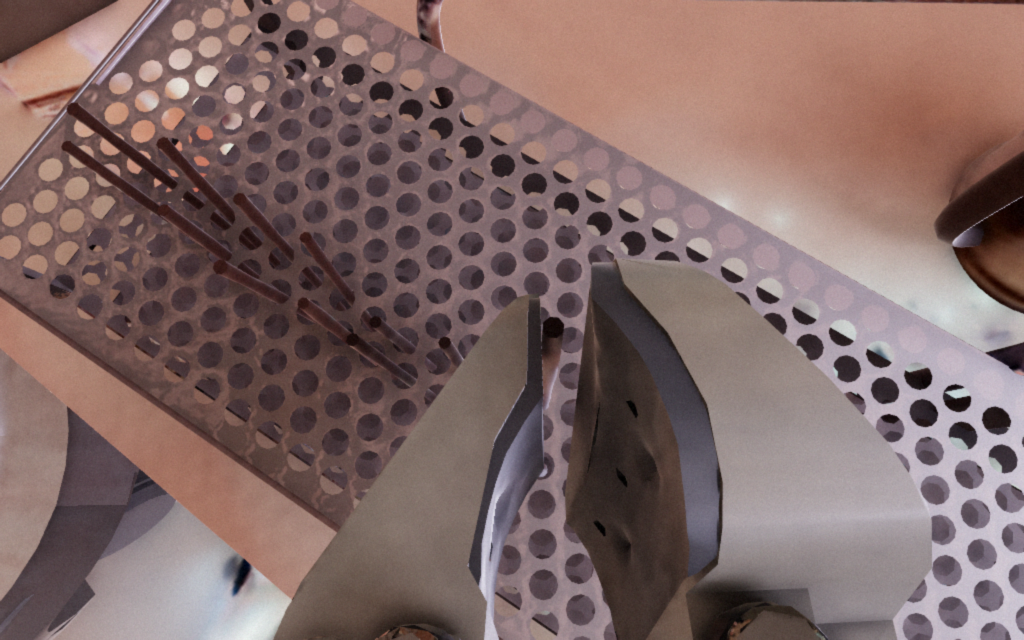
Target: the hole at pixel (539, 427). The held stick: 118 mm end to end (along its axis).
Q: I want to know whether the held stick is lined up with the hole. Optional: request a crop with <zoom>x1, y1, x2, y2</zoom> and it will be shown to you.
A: <zoom>460, 350, 590, 480</zoom>
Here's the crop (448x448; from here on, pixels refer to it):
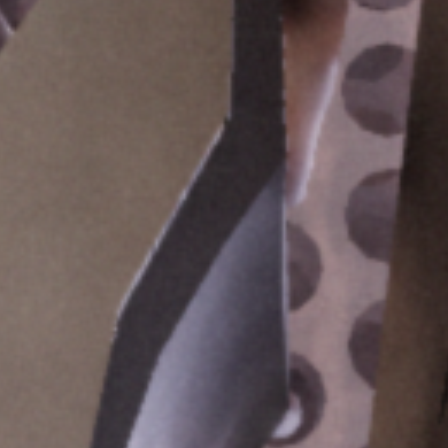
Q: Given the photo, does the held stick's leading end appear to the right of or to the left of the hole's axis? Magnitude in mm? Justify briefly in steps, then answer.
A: Leading end at (286, 188), hole at (275, 267)
Gap along the axis ≈ 4.3 mm
Pushed straight in, it lands at (286, 193)
Its miss has a component of 12.2 px to the right
Scale that way ≈ 11.83 px/mm
Offset = 12.2 / 11.83 = 1.0 mm
Answer: 1.0 mm right
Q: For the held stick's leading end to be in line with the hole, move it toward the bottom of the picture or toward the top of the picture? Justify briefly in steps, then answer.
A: Leading end at (286, 188), hole at (275, 267)
Gap along the axis ≈ 4.3 mm
Pushed straight in, it lands at (286, 193)
Its miss has a component of 73.8 px toward the top of the picture
Scale that way ≈ 11.88 px/mm
Offset = 73.8 / 11.88 = 6.2 mm
Answer: Down
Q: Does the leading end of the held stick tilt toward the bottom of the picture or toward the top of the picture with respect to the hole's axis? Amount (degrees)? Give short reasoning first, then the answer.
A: Leading end at (286, 188)
50 mm back along its center line: (295, 125)
If it were straight, that would be at (291, 103)
The difference has a component of 22.0 px toward the bottom of the picture
At about 15.82 px/mm, that's 22.0 / 15.82 = 1.4 mm
Its upper end leans asin(1.4 / 50) = 2° that way, so its leading end points toward the top of the picture
Answer: 2° up
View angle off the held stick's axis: 5°
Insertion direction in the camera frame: [0.04, 0.23, 0.97]
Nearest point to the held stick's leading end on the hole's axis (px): (275, 263)
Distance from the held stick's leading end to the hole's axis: 6.3 mm
